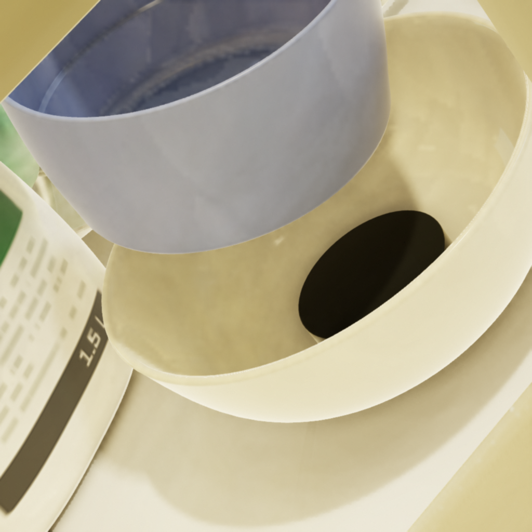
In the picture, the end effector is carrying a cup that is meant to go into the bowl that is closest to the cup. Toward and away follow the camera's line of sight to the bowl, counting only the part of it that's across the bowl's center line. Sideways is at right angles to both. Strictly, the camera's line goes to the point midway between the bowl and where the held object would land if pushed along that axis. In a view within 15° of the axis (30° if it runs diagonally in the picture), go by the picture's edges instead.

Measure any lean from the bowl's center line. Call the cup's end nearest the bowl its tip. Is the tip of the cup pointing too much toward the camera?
No
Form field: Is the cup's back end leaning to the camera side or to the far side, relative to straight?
The back end leans 8° to the camera side.
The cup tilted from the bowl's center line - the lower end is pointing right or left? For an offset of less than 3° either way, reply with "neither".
left
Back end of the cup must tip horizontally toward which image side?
Left
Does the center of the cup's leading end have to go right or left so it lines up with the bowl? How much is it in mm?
right, 8.7 mm
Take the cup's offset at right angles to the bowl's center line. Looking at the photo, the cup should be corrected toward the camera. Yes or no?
Yes
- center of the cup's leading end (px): (232, 144)
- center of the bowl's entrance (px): (306, 187)
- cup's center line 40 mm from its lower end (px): (185, 30)
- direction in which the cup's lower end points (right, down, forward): [0.30, 0.72, 0.62]
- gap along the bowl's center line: 15.0 mm
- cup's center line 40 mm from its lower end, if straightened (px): (150, 42)
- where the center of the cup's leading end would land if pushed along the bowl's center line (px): (261, 180)
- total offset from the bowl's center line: 21.1 mm
